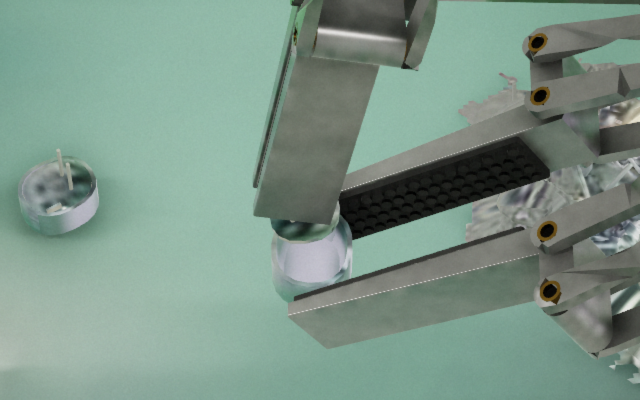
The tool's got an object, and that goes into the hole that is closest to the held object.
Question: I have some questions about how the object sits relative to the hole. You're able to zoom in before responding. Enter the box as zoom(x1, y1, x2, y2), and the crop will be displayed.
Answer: zoom(210, 110, 400, 300)
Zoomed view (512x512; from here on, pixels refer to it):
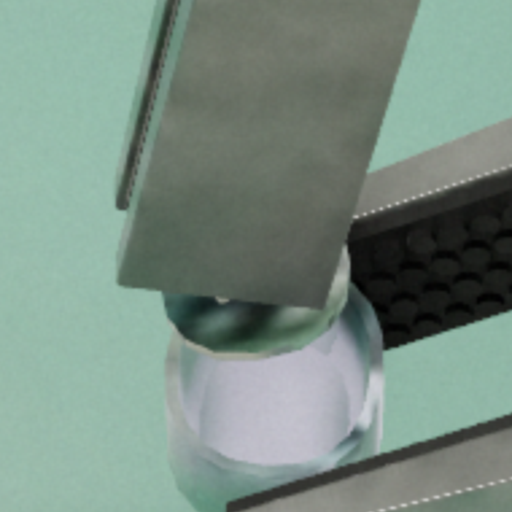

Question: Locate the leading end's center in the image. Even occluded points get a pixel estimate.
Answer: (255, 277)

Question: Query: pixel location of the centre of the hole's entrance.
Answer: (275, 367)

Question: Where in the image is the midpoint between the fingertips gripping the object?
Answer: (224, 223)

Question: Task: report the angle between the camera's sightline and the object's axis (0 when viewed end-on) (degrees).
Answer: 45°

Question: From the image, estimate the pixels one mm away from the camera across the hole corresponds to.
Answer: 8.0

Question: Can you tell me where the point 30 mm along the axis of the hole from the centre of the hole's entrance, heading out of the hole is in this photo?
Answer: (277, 207)

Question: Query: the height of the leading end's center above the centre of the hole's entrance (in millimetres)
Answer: 6.6 mm

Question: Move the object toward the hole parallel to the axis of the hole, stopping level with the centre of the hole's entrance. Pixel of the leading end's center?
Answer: (255, 312)

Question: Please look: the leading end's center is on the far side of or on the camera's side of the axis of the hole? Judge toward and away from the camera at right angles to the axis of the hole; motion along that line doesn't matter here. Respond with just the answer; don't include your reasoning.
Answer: far side

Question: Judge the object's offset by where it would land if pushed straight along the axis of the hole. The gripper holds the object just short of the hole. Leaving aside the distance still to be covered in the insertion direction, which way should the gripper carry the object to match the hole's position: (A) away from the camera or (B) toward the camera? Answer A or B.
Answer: B

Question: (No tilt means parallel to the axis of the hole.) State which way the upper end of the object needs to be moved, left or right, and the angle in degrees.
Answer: Right, 8 degrees

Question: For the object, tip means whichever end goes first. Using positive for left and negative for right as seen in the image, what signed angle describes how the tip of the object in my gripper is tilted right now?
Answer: -8°

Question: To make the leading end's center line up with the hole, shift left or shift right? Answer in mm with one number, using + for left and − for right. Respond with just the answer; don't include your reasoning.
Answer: -2.1

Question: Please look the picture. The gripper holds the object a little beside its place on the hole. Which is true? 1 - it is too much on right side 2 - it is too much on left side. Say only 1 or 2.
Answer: 2

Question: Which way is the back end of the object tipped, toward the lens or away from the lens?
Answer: Away from the lens
